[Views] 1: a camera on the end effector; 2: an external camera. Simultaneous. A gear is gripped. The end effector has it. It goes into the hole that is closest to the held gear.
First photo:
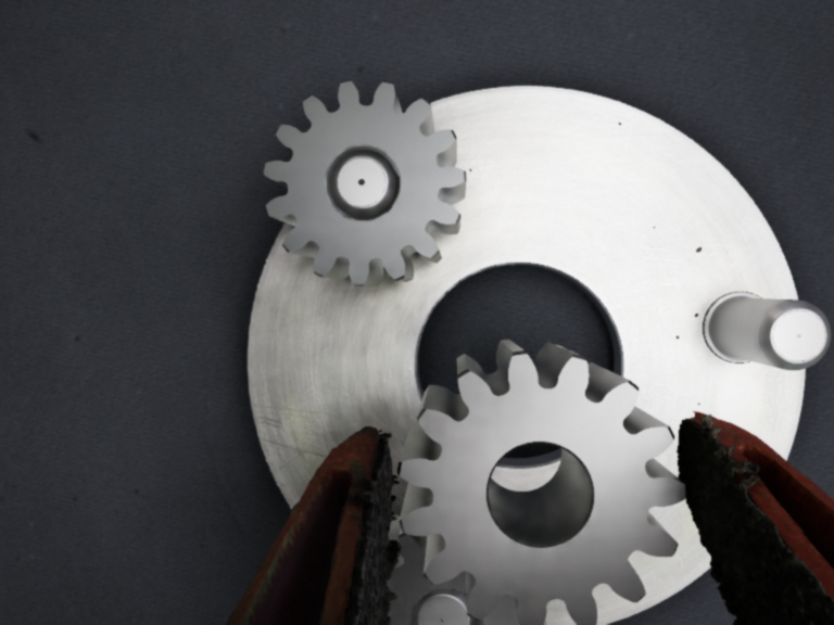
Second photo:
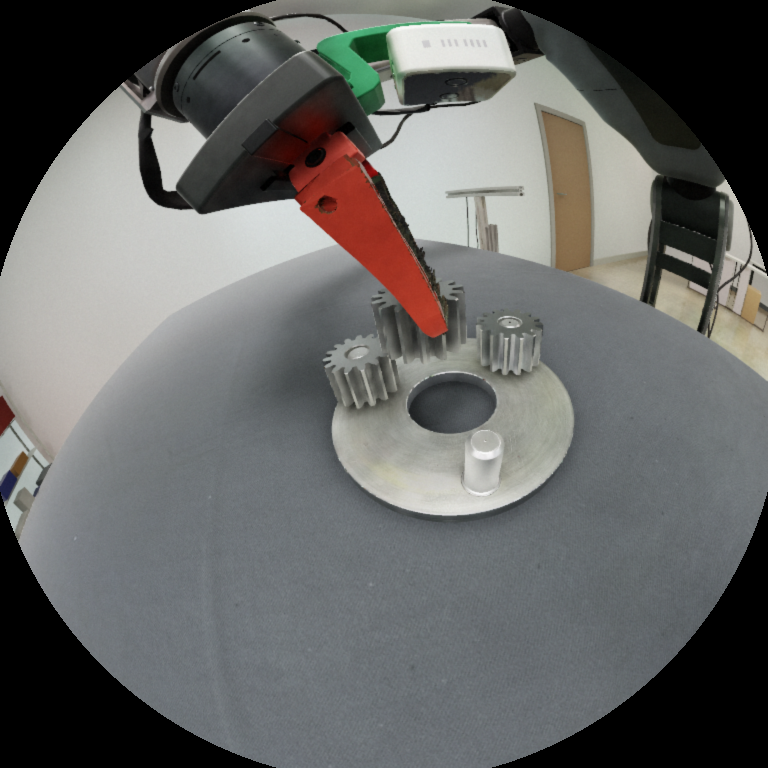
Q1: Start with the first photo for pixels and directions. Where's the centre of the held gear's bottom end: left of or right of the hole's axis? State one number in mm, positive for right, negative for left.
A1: -3
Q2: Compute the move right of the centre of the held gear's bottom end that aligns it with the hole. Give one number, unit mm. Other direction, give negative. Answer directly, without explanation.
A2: 3
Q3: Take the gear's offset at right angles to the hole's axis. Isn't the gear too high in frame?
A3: No
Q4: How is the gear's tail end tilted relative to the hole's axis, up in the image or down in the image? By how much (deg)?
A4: 1 deg up
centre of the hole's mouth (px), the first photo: (518,366)
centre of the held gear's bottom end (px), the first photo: (520,451)
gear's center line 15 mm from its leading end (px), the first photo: (531,474)
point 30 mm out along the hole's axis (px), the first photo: (533,385)
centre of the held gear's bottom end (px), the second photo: (423,340)
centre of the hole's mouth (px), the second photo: (451,398)
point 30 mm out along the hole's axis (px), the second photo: (448,352)
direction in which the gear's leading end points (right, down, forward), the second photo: [0.19, 0.78, 0.60]
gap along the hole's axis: 37 mm
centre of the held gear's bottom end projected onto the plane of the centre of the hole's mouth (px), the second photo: (431,396)
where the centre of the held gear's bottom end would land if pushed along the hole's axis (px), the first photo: (505,411)
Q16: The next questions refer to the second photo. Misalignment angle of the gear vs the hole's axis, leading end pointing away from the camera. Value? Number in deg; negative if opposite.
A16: 0
